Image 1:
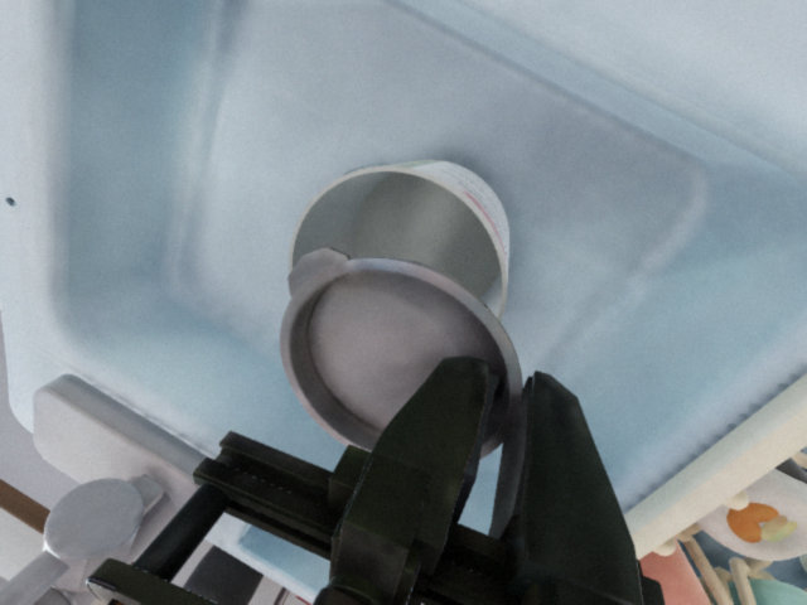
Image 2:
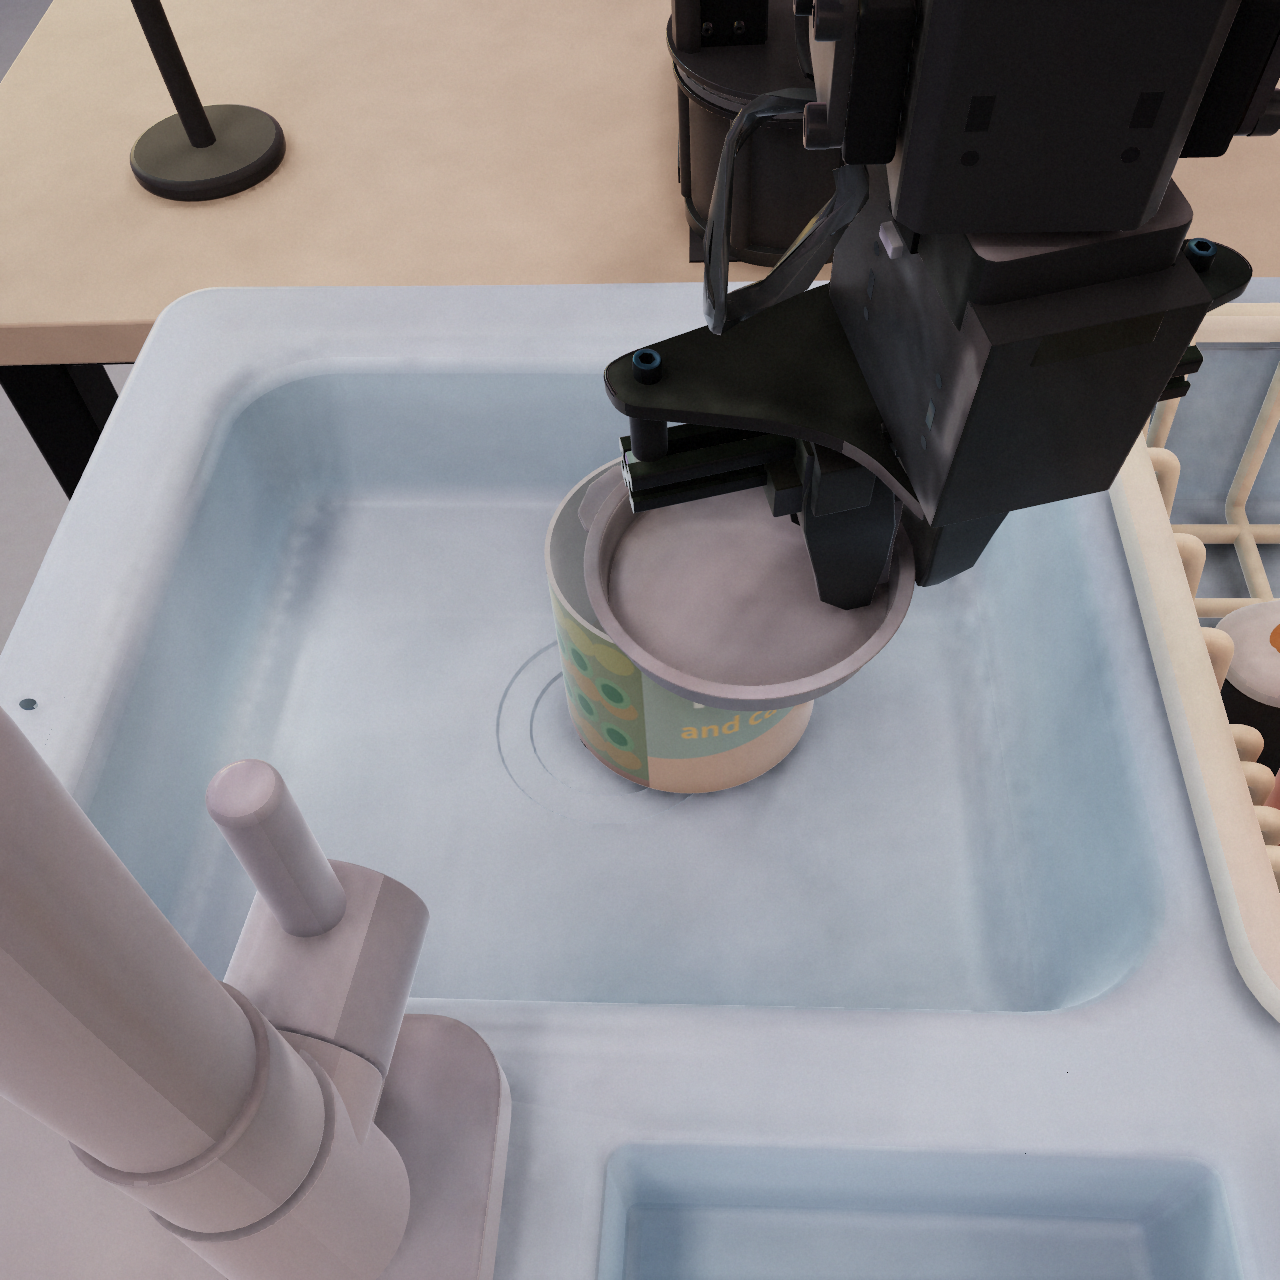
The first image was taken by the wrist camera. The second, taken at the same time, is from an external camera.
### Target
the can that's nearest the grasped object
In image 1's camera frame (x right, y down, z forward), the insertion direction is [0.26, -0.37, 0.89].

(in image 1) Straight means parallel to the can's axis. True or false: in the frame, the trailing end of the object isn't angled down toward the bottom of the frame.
False
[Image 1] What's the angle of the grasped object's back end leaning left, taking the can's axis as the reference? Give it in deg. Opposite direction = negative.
2
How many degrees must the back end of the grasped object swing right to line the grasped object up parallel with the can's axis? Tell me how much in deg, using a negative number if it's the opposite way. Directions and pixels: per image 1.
2
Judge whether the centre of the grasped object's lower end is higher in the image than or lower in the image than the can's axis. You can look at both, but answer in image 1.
Lower
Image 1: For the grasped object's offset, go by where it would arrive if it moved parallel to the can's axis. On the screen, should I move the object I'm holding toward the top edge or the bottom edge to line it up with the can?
top
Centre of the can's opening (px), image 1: (390, 286)
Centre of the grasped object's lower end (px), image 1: (402, 356)
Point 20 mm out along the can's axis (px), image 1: (364, 315)
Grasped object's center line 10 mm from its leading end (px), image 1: (391, 377)
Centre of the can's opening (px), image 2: (687, 543)
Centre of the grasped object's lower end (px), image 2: (746, 588)
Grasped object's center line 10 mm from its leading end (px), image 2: (748, 559)
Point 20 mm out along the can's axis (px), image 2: (686, 478)
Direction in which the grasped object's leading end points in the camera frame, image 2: [0.04, 0.55, 0.83]
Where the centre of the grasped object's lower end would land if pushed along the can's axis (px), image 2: (746, 599)
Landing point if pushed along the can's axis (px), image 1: (406, 350)
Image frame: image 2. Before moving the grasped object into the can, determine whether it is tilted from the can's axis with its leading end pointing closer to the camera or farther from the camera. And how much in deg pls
Farther, 4 deg
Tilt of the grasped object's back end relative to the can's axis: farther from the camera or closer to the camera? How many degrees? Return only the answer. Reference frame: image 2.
Closer, 4 deg
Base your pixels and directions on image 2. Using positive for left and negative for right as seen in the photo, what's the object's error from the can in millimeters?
-12.7 mm
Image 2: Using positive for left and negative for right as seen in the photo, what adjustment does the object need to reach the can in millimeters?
+12.7 mm
